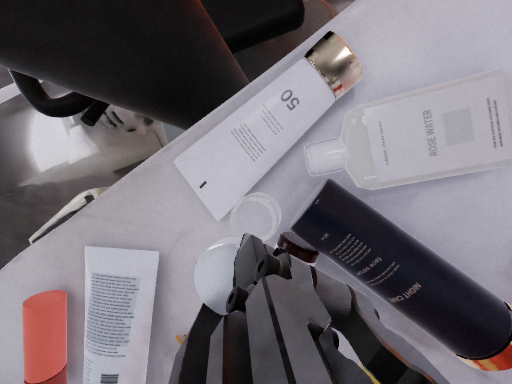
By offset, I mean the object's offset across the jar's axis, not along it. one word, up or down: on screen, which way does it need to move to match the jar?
up
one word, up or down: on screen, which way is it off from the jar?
down
